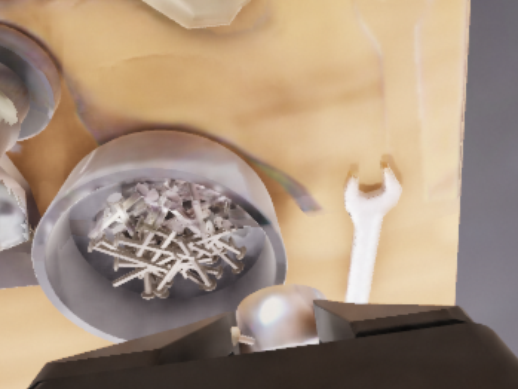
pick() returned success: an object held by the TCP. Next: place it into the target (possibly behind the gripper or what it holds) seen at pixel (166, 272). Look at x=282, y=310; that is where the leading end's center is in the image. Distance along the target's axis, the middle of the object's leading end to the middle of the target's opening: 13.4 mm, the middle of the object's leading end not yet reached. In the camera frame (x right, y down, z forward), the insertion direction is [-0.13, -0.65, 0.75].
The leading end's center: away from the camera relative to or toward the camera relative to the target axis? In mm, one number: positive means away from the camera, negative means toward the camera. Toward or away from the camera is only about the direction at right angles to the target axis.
3.1
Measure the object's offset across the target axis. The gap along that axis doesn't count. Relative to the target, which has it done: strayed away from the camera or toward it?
away
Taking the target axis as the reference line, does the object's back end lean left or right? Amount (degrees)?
Right, 2°
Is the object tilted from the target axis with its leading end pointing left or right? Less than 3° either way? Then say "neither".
neither
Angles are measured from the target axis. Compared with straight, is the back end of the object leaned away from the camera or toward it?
Away from the camera
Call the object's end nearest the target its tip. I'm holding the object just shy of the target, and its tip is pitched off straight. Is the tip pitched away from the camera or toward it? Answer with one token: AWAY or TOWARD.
TOWARD
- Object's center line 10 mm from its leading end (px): x=285, y=338
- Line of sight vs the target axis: 43°
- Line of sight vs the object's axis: 59°
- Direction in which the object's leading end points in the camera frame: [-0.13, -0.79, 0.59]
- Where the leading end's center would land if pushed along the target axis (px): x=279, y=280
